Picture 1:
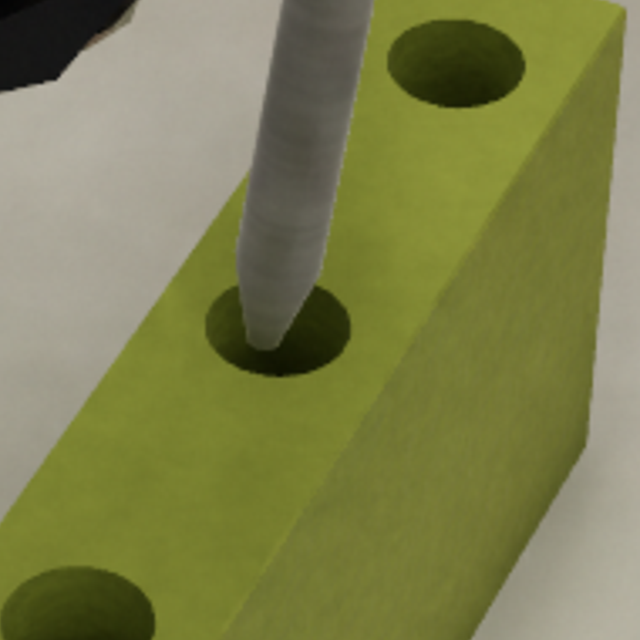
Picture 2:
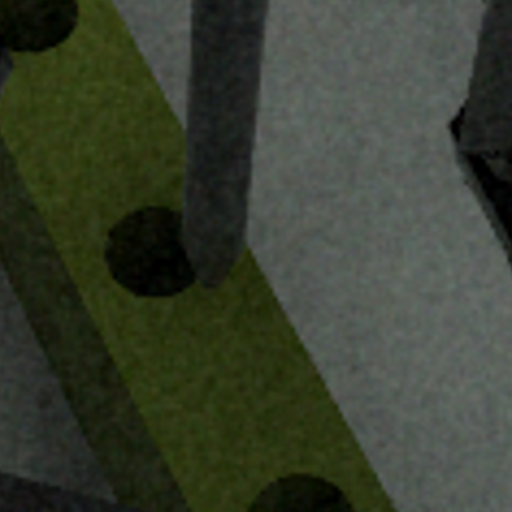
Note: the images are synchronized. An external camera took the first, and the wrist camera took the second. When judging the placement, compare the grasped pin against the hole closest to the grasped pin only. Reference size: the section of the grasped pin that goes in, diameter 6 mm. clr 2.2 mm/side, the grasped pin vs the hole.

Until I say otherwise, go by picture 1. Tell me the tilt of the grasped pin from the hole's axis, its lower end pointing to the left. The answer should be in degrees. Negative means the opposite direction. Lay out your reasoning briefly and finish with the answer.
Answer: Lower end at [262, 343]
20 mm back along its center line: [308, 106]
If it were straight, that would be at [270, 122]
The difference has a component of 37.1 px to the right
At about 15.14 px/mm, that's 37.1 / 15.14 = 2.5 mm
Its tail end leans asin(2.5 / 20) = 7° that way, so its lower end points to the left
Answer: 7
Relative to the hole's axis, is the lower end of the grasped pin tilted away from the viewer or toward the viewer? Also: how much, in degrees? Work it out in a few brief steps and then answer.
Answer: Lower end at [262, 343]
20 mm back along its center line: [308, 106]
If it were straight, that would be at [270, 122]
The difference has a component of 20.5 px away from the viewer
At about 9.86 px/mm, that's 20.5 / 9.86 = 2.1 mm
Its tail end leans asin(2.1 / 20) = 6° that way, so its lower end points toward the viewer
Answer: toward, 6°
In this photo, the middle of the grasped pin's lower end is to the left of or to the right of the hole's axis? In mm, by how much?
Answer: left, 1.0 mm
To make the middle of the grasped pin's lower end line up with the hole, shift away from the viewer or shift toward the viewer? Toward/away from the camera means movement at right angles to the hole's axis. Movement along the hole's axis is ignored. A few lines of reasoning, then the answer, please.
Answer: Picture 1: lower end at [262, 343], hole at [278, 326]
Picture 2: lower end at [210, 282], hole at [155, 251]
Let g be the gap along the axis, d the offset away from picture 1's camera, and s the offset to the right in picture 1
s ≈ -1.0 mm
In picture 1 it looks -1.2 mm out along the axis: 0.73 g + 0.68 d = -1.2
In picture 2 it looks 5.4 mm across the axis (right is positive): -0.76 d + 0.65 s = 5.4
Solving: g = 5.8 mm, d = -8.0 mm
Answer: away
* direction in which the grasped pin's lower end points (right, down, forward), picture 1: [-0.15, 0.81, 0.57]
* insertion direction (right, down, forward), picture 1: [-0.02, 0.75, 0.66]
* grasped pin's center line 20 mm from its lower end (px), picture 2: [219, 153]
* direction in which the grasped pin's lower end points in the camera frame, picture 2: [-0.09, 0.62, 0.78]
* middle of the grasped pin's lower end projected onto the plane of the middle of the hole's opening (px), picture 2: [208, 306]
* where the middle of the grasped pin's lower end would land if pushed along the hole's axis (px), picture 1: [260, 404]
